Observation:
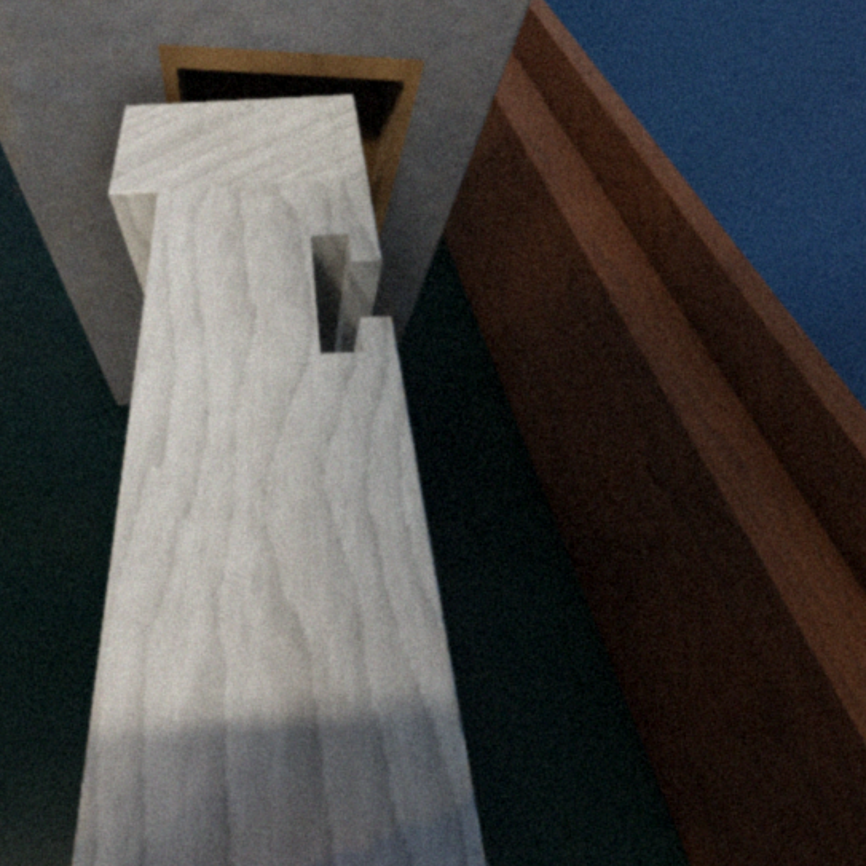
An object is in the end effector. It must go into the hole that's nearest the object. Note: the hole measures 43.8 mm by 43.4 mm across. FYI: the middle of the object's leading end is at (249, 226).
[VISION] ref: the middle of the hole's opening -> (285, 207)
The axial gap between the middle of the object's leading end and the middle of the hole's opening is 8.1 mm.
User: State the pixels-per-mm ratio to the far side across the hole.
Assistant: 4.8

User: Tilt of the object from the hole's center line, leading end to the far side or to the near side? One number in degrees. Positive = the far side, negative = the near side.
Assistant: -0.6

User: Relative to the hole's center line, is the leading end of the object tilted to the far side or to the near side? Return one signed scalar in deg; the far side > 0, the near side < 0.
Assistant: -0.6

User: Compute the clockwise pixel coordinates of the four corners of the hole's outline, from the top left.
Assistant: (176, 68), (405, 81), (355, 297), (204, 293)

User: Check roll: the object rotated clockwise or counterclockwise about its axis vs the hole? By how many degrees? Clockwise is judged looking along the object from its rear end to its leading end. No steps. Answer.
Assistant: Counterclockwise, 4.4°

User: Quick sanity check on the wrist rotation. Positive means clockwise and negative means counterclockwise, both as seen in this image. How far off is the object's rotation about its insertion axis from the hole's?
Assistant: -4.4°

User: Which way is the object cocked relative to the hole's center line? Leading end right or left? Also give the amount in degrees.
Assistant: Right, 0.6°

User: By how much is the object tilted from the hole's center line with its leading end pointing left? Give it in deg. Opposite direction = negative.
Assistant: -0.6

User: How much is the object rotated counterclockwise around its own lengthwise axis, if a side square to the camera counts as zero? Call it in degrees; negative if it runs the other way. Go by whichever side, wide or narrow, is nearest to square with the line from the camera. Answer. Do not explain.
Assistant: 5.3

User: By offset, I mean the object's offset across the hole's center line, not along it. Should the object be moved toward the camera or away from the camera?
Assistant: away from the camera

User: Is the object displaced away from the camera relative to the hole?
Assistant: No

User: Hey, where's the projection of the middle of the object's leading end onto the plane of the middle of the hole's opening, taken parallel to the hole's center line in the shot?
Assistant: (249, 204)
